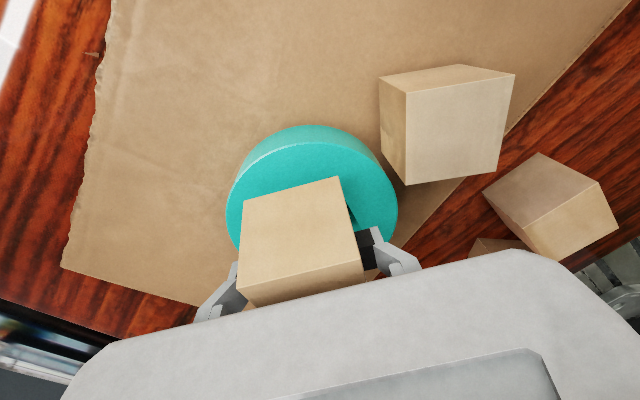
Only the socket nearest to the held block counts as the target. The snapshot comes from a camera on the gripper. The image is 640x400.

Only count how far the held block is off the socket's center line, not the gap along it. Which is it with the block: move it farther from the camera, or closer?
Move it farther from the camera, 21 mm.

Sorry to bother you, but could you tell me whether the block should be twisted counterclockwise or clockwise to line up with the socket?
Counterclockwise

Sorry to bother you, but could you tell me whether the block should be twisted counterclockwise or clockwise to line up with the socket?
Counterclockwise

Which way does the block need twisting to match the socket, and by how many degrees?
Counterclockwise, 13°

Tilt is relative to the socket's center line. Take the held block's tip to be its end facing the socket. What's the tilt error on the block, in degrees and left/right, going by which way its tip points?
4° left

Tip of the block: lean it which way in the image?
Right

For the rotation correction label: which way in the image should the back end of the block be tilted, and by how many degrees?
Left, 4°

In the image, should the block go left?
No

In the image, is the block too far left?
Yes

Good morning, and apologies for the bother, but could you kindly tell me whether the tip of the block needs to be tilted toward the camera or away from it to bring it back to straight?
Away
